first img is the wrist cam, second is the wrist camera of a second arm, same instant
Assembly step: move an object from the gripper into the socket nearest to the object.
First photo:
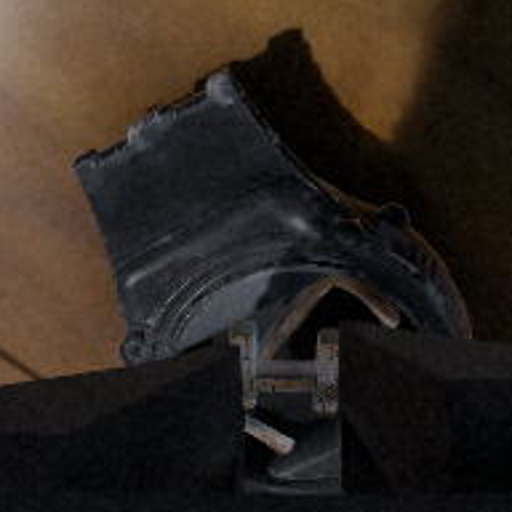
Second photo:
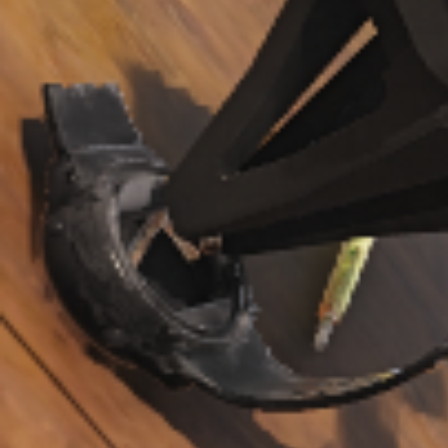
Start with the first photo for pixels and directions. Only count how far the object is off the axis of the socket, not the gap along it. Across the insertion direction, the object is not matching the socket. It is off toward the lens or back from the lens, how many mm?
Toward the lens, 6.8 mm.
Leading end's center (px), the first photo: (286, 360)
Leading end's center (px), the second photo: (186, 216)
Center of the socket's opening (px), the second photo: (181, 252)
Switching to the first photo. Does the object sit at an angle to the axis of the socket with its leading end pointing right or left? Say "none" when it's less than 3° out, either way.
none
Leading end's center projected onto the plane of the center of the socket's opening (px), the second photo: (170, 223)
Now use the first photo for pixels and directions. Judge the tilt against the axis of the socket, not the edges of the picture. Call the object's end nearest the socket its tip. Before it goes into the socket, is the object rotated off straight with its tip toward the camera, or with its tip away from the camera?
It's rotated with its tip toward the camera.
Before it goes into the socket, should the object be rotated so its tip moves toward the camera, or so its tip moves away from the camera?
It should be rotated so its tip moves away from the camera.
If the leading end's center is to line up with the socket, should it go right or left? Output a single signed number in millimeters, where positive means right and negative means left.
2.1
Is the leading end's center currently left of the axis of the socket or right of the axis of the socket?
Left
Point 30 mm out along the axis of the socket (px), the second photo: (307, 195)
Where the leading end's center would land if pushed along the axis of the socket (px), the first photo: (286, 344)
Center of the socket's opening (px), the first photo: (301, 387)
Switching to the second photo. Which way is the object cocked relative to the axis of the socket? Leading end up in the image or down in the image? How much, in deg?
6° up
